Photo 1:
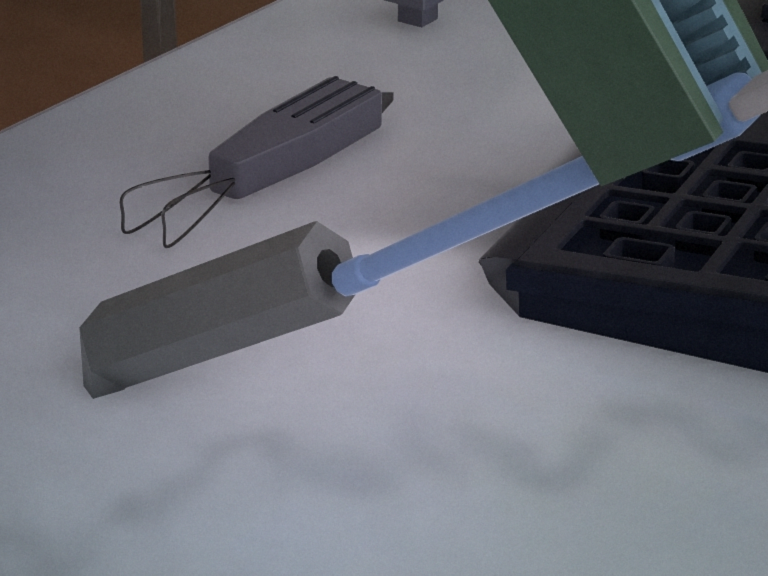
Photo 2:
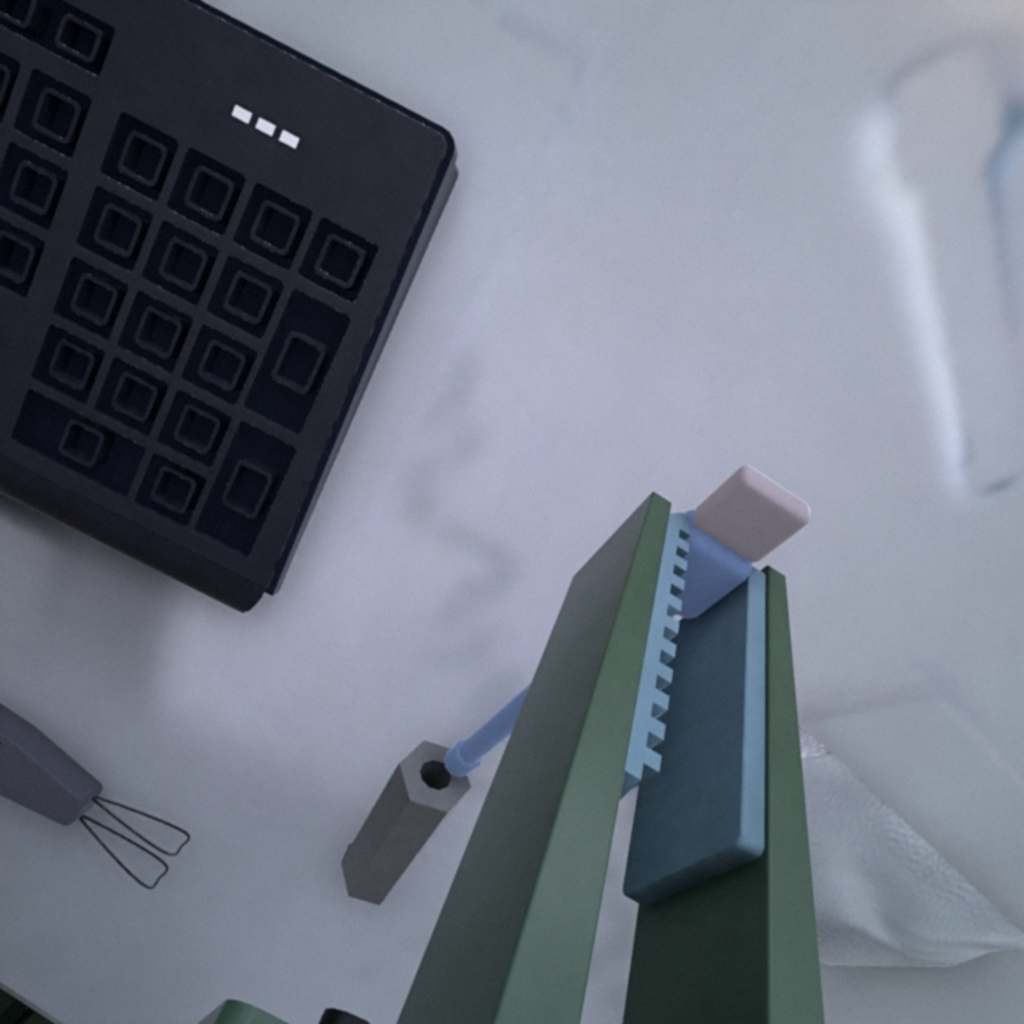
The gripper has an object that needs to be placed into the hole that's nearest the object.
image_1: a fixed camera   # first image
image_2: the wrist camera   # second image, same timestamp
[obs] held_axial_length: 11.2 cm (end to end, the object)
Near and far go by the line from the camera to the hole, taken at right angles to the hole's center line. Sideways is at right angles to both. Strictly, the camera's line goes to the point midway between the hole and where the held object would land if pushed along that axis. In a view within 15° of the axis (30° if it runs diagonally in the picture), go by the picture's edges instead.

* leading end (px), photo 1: [343, 281]
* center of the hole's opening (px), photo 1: [330, 267]
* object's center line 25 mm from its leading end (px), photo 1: [430, 238]
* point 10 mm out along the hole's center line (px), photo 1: [368, 253]
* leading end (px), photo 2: [456, 763]
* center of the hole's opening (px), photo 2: [435, 774]
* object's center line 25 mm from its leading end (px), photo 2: [499, 727]
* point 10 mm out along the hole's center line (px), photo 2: [448, 755]
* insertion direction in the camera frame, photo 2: [-0.38, 0.70, 0.61]
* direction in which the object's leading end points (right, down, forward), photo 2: [-0.44, 0.57, 0.69]
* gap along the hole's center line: 0.4 cm
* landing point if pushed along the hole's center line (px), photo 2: [451, 771]
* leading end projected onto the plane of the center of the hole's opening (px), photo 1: [328, 286]
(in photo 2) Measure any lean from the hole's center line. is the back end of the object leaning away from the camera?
no
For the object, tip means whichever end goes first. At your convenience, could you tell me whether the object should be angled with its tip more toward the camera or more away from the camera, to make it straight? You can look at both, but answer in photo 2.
Toward
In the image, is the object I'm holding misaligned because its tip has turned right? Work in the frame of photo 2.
No
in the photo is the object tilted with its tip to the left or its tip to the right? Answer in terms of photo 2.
left
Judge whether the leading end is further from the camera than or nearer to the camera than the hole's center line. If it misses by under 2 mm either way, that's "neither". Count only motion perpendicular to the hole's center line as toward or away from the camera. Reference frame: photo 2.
further
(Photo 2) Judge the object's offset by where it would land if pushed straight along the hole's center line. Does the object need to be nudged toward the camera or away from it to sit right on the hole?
Toward it
